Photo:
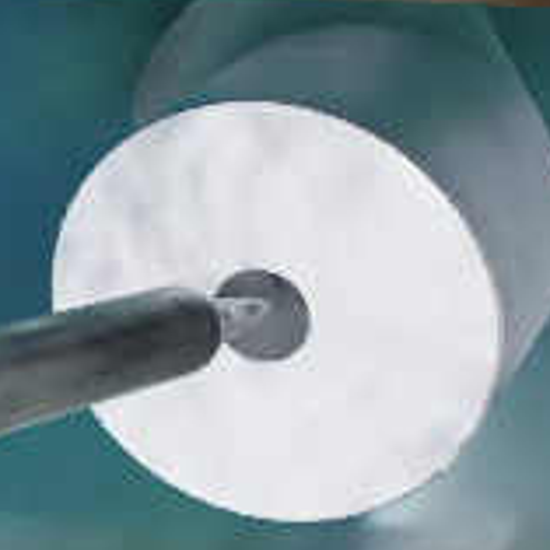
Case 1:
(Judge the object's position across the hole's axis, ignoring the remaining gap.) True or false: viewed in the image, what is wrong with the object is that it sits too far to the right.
True
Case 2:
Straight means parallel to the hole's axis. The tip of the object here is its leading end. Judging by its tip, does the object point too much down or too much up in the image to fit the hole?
down
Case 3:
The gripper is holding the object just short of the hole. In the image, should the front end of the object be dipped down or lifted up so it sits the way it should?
up
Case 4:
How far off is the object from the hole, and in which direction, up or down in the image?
4 mm up
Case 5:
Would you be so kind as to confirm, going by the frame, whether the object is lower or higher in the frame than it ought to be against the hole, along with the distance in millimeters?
Higher, 4 mm
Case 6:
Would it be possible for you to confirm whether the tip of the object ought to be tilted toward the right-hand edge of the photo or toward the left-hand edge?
It ought to be tilted toward the left-hand edge.
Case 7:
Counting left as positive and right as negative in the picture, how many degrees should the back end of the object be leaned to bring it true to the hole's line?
-12°
